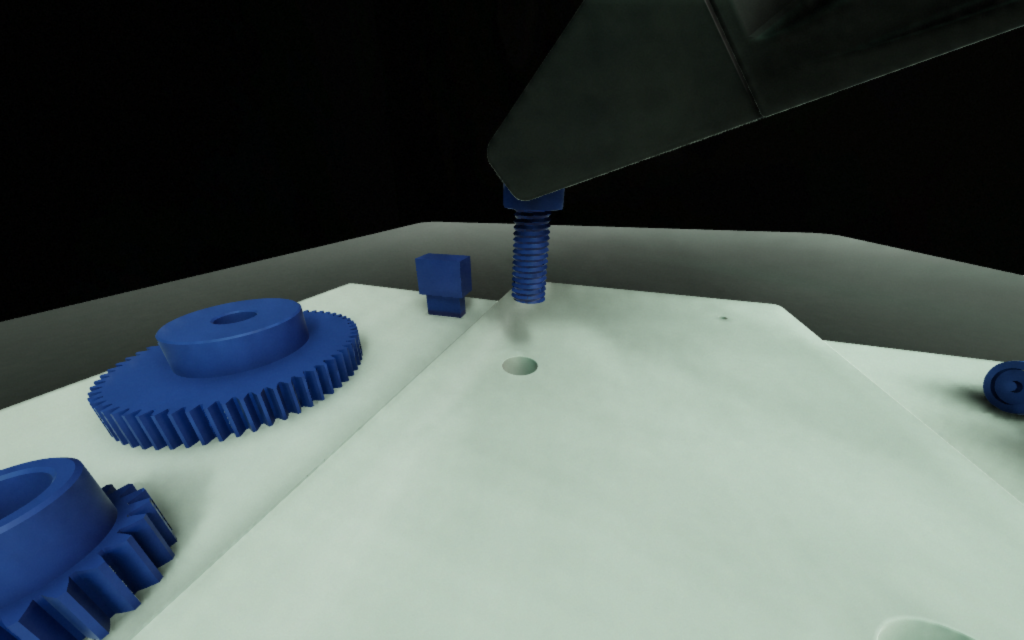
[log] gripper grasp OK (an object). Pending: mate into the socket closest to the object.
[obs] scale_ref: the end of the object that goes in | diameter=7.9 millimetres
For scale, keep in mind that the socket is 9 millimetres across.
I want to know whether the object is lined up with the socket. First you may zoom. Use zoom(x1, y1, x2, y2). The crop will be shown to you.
zoom(410, 180, 650, 420)
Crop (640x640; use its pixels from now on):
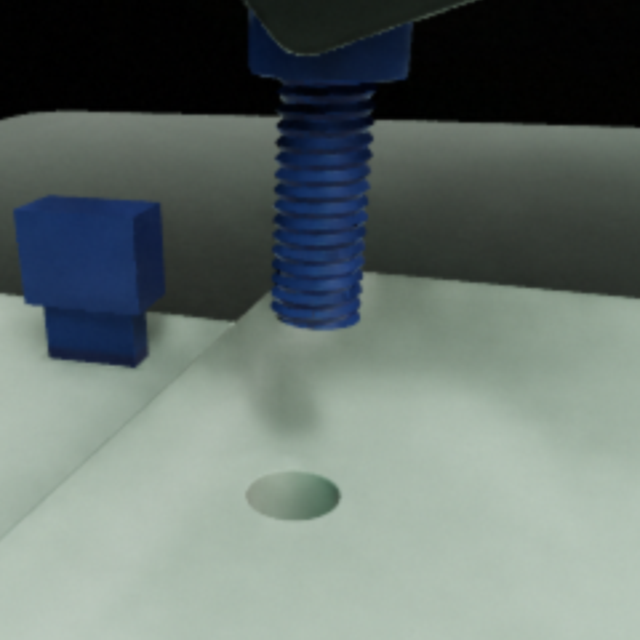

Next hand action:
Move the object 2 mm left. Then slide it straight in.

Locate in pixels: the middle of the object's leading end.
[314, 314]

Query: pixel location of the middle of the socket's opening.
[293, 493]

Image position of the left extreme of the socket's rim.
[246, 492]

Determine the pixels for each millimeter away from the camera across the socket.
5.5

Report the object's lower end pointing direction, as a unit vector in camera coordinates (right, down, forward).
[-0.03, 0.91, 0.41]

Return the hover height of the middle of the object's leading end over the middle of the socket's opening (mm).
19 mm

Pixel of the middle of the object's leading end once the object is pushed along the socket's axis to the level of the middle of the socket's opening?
[310, 496]

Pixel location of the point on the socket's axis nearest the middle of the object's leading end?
[295, 312]
